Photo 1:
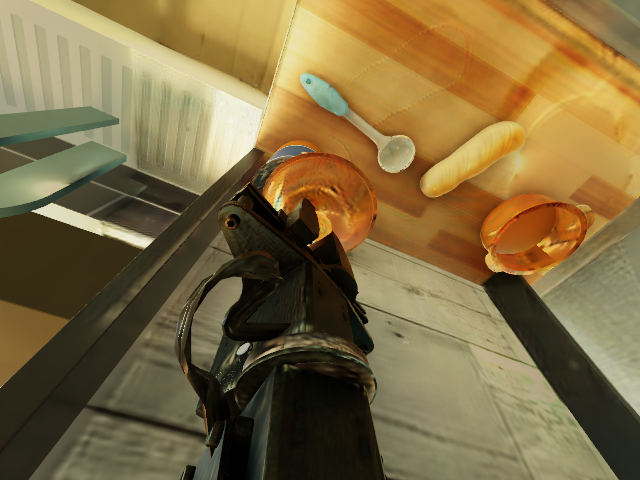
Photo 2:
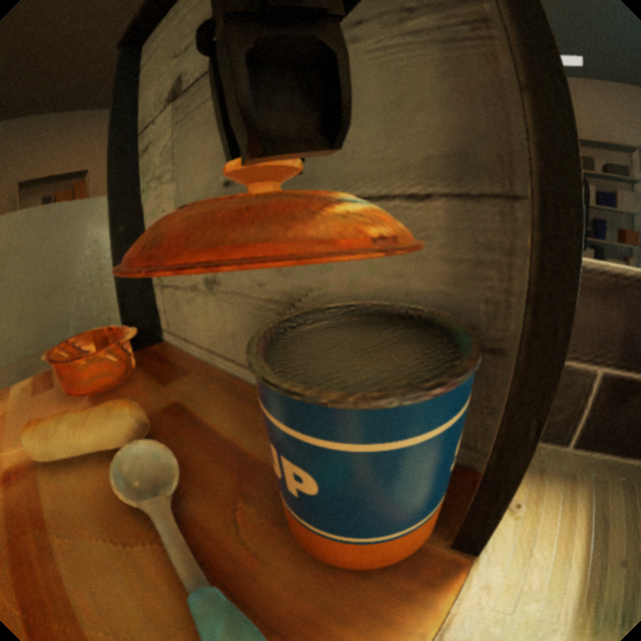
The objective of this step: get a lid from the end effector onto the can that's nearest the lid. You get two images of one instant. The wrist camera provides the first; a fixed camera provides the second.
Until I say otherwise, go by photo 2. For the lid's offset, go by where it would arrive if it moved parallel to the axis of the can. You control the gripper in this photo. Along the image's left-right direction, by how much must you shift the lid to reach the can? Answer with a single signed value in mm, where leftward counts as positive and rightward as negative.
-25.3 mm
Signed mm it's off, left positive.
25.3 mm
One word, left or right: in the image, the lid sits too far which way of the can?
left
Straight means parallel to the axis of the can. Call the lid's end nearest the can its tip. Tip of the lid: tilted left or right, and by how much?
Left by 1.5°
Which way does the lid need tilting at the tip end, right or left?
Right
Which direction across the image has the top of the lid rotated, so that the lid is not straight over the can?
Right
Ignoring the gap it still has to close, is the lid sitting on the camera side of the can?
No
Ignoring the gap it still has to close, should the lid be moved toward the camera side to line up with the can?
Yes
